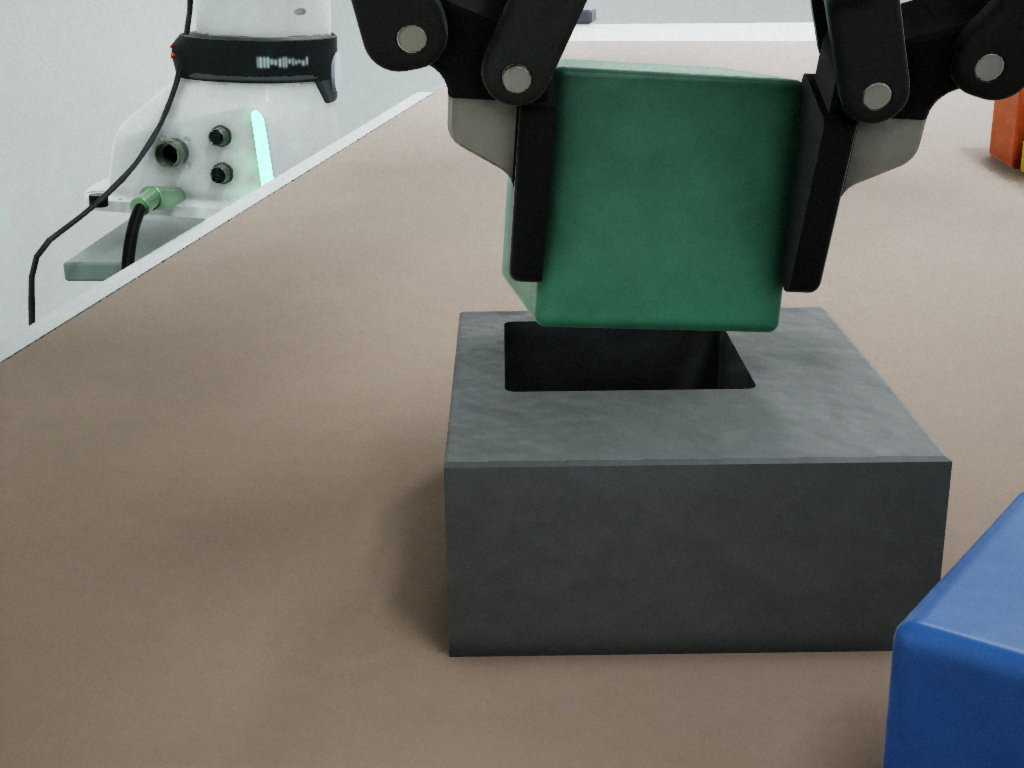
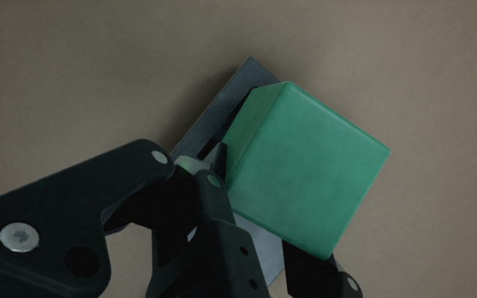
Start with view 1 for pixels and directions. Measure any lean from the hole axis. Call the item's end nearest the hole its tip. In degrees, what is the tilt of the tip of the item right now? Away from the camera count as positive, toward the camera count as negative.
-4°

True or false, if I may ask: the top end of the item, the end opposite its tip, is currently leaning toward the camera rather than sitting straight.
False

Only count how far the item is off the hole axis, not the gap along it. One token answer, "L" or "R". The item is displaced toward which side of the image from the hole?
R

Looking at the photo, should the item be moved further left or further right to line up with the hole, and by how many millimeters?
Further left, 2.0 mm

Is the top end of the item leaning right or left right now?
Right

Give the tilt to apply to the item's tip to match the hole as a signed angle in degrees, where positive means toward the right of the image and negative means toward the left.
+4°

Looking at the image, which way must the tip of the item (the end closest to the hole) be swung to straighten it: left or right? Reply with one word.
right
